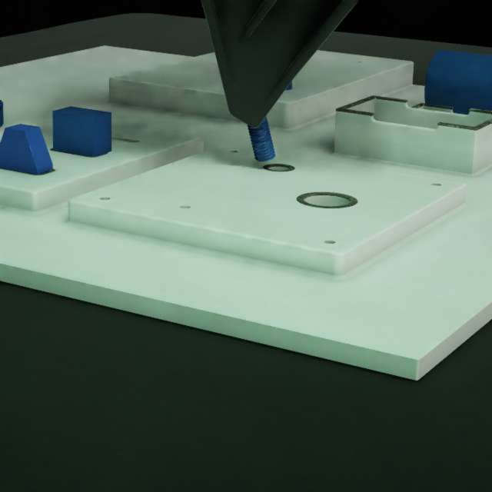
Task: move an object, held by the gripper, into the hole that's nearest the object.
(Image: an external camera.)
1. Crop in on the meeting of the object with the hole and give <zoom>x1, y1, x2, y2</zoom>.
<zoom>210, 90, 310, 190</zoom>
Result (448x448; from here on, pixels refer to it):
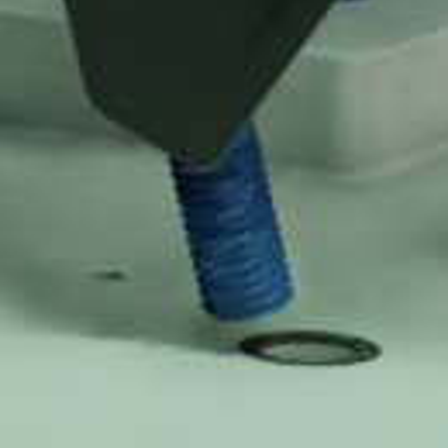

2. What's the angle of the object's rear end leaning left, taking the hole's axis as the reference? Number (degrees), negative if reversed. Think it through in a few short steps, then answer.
Lower end at [249, 302]
10 mm back along its center line: [224, 201]
If it were straight, that would be at [252, 191]
The difference has a component of 27.9 px left
At about 11.45 px/mm, that's 27.9 / 11.45 = 2.4 mm
Its rear end leans asin(2.4 / 10) = 14° that way, so its lower end points right
So: +14

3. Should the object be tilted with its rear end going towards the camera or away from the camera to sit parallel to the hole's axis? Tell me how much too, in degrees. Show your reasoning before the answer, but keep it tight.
If it were straight, the object would be seen about 76° from end-on
It's seen about 64° from end-on
Its rear end leans 76 - 64 = 12° towards the camera, so its lower end points away from the camera
So: Away, 12 degrees

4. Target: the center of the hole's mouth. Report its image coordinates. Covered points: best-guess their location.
[309, 348]

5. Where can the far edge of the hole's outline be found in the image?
[310, 336]

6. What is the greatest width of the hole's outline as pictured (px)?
100 px

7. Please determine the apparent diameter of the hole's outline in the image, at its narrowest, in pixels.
24 px

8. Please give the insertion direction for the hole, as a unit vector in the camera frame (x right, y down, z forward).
[-0.03, 0.95, 0.30]

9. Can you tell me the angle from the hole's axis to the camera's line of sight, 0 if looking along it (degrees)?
76 degrees

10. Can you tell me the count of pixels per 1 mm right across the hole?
11.3

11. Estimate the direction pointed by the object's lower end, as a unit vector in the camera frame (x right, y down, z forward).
[0.22, 0.84, 0.49]

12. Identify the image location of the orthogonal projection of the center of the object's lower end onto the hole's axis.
[311, 300]

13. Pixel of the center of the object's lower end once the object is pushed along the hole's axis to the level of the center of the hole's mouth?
[247, 350]
